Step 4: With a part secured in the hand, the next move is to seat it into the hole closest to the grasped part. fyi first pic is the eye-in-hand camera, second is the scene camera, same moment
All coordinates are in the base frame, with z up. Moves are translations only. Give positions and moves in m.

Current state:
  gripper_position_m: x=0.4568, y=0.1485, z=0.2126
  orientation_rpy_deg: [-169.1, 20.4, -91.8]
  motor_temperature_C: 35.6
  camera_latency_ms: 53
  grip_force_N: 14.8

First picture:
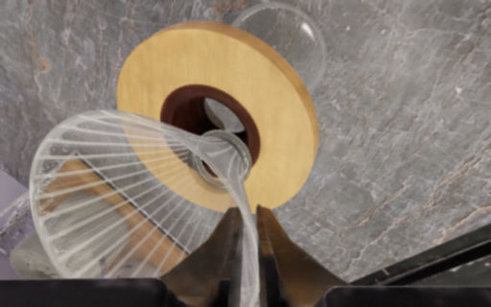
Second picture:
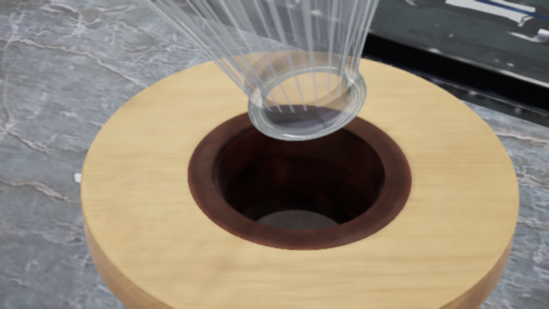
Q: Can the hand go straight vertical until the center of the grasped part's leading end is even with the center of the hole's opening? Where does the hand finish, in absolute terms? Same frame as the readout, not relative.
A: x=0.4568, y=0.1485, z=0.1997

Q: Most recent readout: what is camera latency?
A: 53 ms

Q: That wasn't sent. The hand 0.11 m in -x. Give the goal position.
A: x=0.3468, y=0.1485, z=0.2126
